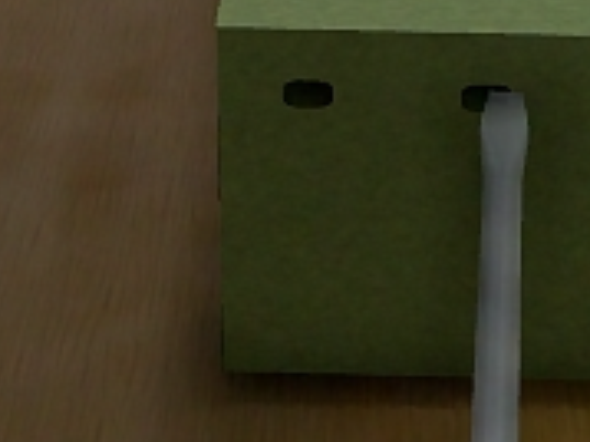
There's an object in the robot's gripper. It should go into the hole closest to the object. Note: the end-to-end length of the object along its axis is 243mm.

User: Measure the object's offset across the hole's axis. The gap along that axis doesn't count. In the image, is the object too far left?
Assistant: No
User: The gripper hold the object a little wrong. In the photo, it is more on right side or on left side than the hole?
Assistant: Right side
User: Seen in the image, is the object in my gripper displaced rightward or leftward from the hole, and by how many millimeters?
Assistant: Rightward, 2.6 mm
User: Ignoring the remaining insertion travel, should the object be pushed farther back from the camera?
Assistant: Yes.
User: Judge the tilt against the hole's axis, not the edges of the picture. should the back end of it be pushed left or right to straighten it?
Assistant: right
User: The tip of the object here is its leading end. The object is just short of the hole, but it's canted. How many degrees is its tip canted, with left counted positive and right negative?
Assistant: -3.7°
